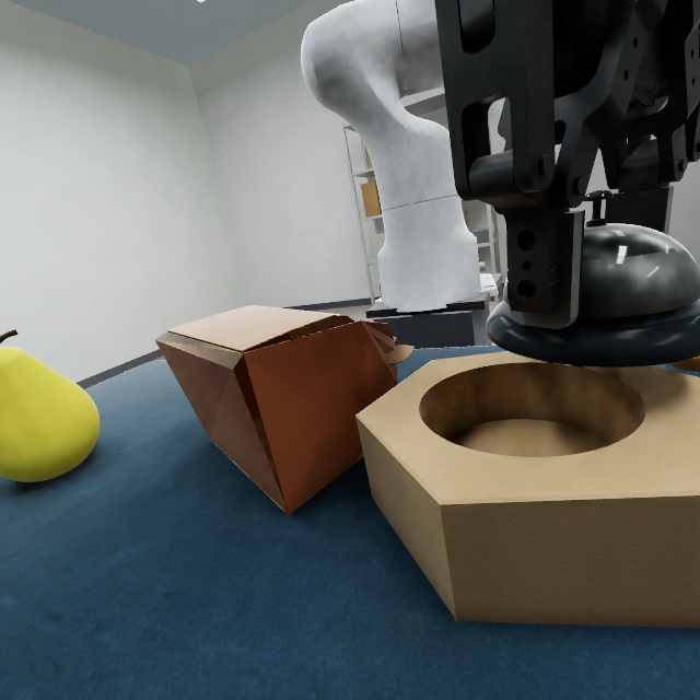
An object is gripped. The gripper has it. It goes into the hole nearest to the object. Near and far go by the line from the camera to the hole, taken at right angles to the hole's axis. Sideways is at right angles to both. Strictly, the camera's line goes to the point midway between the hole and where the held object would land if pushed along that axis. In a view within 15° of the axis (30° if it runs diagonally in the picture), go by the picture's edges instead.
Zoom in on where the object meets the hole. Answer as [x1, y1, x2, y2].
[300, 150, 700, 550]
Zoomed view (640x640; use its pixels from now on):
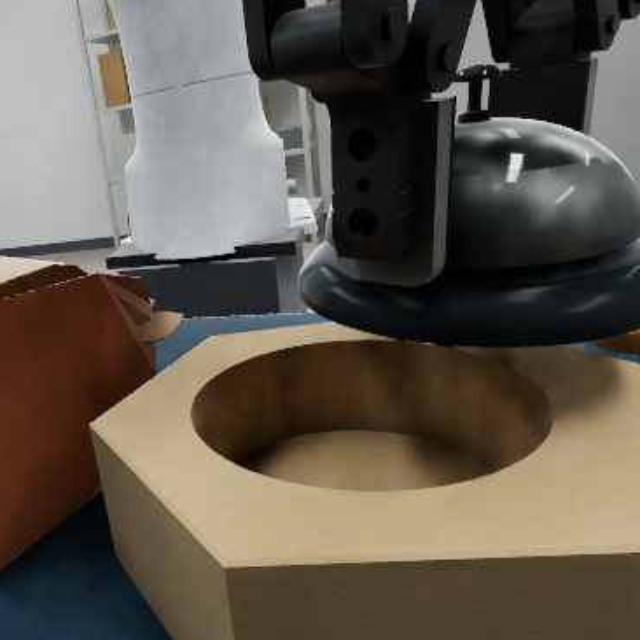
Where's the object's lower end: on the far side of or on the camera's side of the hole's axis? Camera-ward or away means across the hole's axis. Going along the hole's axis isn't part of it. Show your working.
Lower end at (463, 284), hole at (352, 398)
Gap along the axis ≈ 22.1 mm
Pushed straight in, it lands at (464, 362)
Its miss has a component of 37.3 px away from the camera
Scale that way ≈ 1.59 px/mm
Offset = 37.3 / 1.59 = 23.5 mm
Final answer: far side
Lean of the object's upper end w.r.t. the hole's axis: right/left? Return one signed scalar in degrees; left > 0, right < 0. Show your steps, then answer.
Lower end at (463, 284)
50 mm back along its center line: (475, 80)
If it were straight, that would be at (460, 83)
The difference has a component of 14.9 px right
At about 5.07 px/mm, that's 14.9 / 5.07 = 2.9 mm
Its upper end leans asin(2.9 / 50) = 3° that way, so its lower end points left
Final answer: -3
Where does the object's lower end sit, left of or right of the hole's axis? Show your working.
Lower end at (463, 284), hole at (352, 398)
Gap along the axis ≈ 22.1 mm
Pushed straight in, it lands at (464, 362)
Its miss has a component of 113.5 px right
Scale that way ≈ 4.27 px/mm
Offset = 113.5 / 4.27 = 26.6 mm
Final answer: right
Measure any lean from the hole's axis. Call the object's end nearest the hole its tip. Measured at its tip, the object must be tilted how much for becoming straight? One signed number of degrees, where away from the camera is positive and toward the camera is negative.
-2°
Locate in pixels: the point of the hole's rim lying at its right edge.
(551, 402)
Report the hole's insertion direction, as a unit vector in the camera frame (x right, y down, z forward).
[0.19, 0.94, 0.28]
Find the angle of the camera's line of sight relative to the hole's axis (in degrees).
64
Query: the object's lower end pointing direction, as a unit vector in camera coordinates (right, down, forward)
[0.15, 0.93, 0.34]
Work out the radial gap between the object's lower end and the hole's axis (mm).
35.5
